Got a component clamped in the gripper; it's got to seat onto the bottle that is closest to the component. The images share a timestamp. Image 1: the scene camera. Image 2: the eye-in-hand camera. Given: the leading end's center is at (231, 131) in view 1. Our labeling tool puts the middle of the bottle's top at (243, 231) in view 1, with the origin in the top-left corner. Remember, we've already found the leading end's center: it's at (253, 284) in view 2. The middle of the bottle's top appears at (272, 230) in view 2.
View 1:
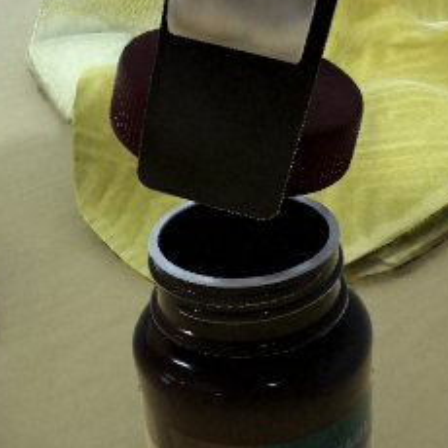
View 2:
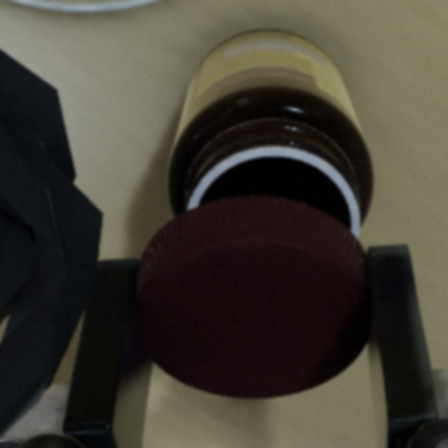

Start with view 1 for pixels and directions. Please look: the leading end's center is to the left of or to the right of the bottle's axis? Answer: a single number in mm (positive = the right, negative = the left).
-0.7
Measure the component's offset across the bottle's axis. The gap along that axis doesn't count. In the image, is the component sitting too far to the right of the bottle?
No
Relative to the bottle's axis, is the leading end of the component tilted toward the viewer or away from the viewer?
Away
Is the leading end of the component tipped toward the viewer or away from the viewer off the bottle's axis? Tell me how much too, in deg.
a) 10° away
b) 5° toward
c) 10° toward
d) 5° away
d
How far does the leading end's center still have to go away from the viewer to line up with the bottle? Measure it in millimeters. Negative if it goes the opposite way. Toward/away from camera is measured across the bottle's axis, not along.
3.6
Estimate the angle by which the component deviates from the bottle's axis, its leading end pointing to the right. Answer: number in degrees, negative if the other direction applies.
-15
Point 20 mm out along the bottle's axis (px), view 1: (235, 131)
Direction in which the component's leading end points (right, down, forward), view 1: [-0.19, 0.82, 0.55]
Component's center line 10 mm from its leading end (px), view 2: (253, 326)
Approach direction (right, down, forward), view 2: [0.07, -0.23, 0.97]
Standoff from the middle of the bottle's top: 21.5 mm
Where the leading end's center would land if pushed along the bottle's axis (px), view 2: (254, 231)
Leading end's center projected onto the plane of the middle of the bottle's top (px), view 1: (240, 241)
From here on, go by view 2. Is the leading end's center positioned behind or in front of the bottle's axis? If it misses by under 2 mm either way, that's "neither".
neither
